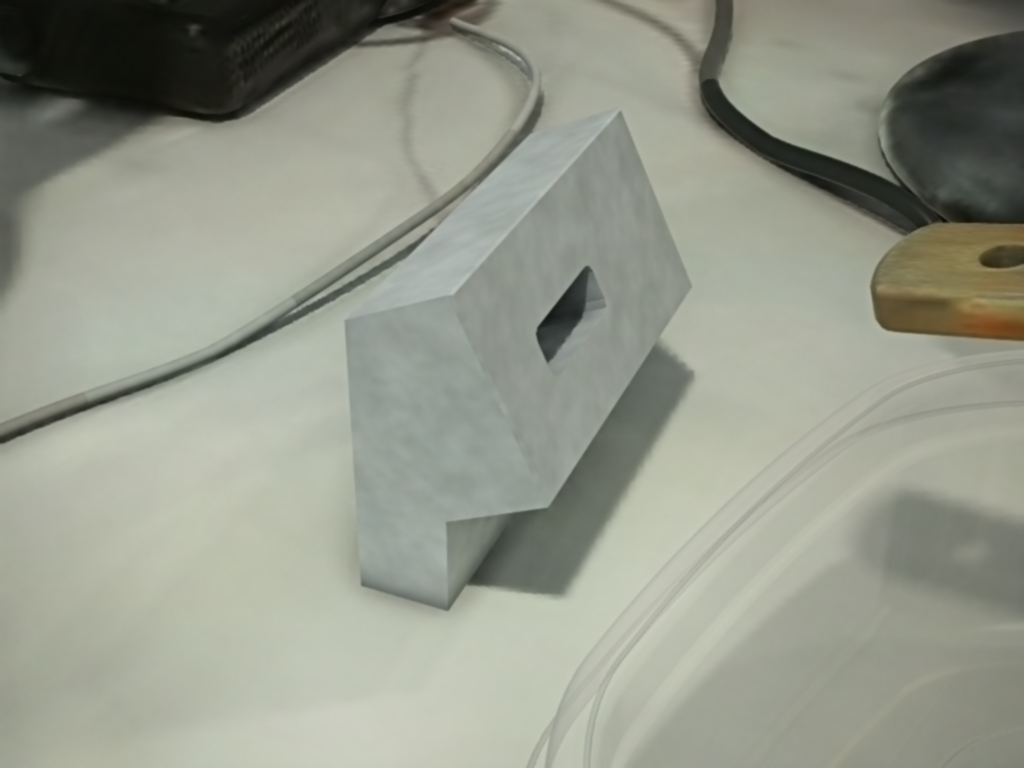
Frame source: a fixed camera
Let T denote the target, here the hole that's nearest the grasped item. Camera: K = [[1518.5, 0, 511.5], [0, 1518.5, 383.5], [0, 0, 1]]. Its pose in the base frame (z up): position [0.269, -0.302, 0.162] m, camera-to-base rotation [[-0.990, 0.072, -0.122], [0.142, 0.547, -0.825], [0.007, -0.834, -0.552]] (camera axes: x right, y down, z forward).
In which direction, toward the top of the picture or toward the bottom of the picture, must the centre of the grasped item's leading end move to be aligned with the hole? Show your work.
Leading end at (884, 274), hole at (572, 320)
Gap along the axis ≈ 57.4 mm
Pushed straight in, it lands at (569, 339)
Its miss has a component of 18.7 px toward the bottom of the picture
Scale that way ≈ 5.67 px/mm
Offset = 18.7 / 5.67 = 3.3 mm
=> up
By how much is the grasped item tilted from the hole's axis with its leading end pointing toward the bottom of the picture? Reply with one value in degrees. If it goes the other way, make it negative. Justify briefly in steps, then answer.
Leading end at (884, 274)
10 mm back along its center line: (946, 277)
If it were straight, that would be at (947, 260)
The difference has a component of 16.4 px toward the bottom of the picture
At about 6.58 px/mm, that's 16.4 / 6.58 = 2.5 mm
Its rear end leans asin(2.5 / 10) = 14° that way, so its leading end points toward the top of the picture
=> -14
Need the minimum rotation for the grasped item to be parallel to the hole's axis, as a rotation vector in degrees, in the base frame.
[10, 7, 9]
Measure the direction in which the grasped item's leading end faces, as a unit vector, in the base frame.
[0.72, -0.65, -0.24]
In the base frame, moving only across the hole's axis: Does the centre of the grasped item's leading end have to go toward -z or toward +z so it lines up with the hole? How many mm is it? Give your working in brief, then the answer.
Move toward the bottom of the picture ≈ -3.3 mm, along [-0.14, 0.54, -0.83]
Move further from the camera ≈ 2.6 mm, along [-0.62, -0.70, -0.35]
z: -3.3 × -0.83 + 2.6 × -0.35 = 1.8 mm
=> +z, 1.8 mm
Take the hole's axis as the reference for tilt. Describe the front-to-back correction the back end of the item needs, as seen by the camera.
Leaning away from the camera
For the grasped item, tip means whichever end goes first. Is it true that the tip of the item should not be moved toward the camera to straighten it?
No
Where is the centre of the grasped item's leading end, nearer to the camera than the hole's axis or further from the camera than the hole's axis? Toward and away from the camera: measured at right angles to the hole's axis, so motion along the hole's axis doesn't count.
nearer
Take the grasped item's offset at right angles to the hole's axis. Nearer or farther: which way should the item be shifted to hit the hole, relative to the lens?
Farther
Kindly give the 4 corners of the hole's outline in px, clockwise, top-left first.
(588, 261), (609, 308), (555, 382), (533, 332)
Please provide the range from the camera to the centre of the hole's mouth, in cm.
26.9 cm
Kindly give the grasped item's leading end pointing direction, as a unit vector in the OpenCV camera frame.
[-0.81, -0.10, 0.58]
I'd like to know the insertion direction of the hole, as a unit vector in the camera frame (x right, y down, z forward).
[-0.83, 0.16, 0.53]
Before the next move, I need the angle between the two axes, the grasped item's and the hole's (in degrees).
15°
